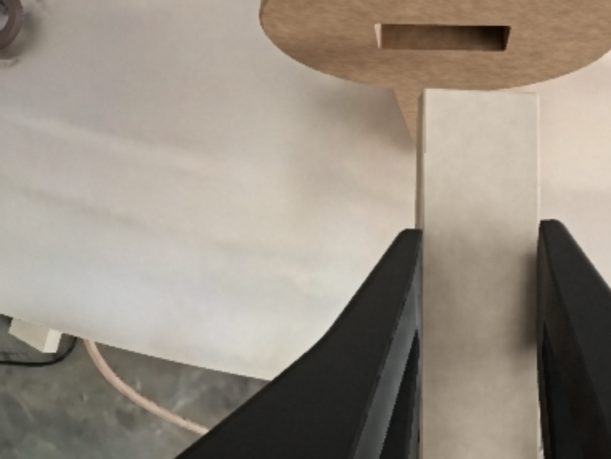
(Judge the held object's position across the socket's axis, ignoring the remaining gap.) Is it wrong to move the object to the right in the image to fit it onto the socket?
Yes
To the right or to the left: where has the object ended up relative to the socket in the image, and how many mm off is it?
To the right, 5.5 mm
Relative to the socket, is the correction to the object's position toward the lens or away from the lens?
Toward the lens
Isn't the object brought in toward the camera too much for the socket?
No
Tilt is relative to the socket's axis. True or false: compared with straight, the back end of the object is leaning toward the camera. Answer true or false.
false
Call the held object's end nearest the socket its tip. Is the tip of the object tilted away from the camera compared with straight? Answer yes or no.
no
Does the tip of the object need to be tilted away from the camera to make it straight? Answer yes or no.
yes
